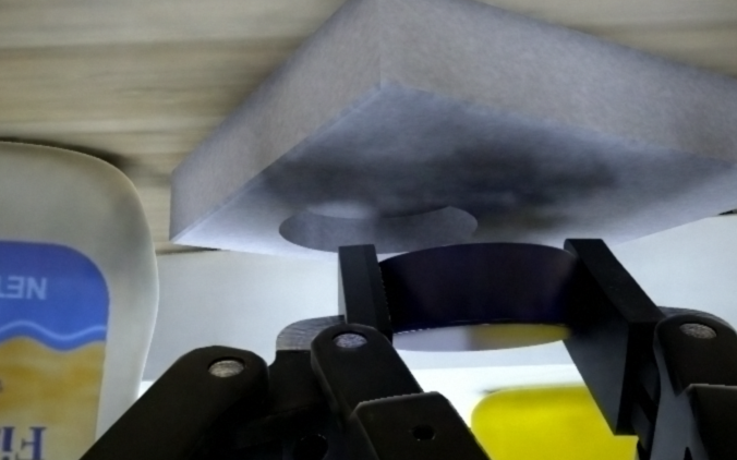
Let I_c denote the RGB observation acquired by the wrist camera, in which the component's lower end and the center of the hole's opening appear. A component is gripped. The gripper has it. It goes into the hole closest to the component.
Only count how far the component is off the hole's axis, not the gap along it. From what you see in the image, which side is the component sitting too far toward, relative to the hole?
The right
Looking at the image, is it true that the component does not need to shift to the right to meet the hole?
Yes
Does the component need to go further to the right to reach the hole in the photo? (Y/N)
N
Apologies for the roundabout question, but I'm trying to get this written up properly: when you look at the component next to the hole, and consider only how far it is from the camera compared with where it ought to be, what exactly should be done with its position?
Move it farther from the camera
